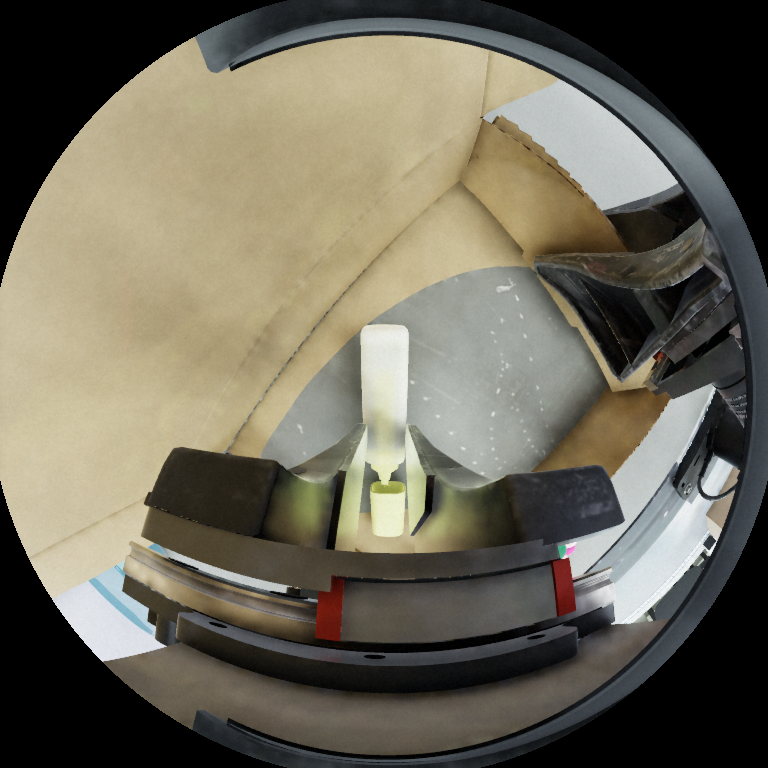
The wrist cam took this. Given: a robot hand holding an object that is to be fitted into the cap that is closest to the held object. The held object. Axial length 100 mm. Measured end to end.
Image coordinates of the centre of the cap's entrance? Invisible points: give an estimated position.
x=387, y=487
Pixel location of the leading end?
x=384, y=483
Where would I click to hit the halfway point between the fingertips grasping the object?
x=385, y=422
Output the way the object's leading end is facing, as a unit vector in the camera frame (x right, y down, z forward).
[0.00, 0.92, 0.40]
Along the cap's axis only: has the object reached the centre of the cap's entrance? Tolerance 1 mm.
No
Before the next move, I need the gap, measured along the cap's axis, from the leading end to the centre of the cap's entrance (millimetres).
7.1 mm
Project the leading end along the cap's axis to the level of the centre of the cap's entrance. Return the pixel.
x=384, y=492
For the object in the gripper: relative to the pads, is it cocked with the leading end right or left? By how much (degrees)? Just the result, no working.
Right, 1 degree
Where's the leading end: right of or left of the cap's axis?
Left
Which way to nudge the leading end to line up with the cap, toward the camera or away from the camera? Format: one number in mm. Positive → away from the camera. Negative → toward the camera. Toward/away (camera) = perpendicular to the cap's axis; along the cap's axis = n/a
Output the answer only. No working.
5.9
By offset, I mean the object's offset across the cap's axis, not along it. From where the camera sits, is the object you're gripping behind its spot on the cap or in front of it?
In front
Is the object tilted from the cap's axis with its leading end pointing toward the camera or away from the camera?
Away
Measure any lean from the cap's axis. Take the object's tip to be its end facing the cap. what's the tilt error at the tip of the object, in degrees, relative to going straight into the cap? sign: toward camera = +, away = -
-10°
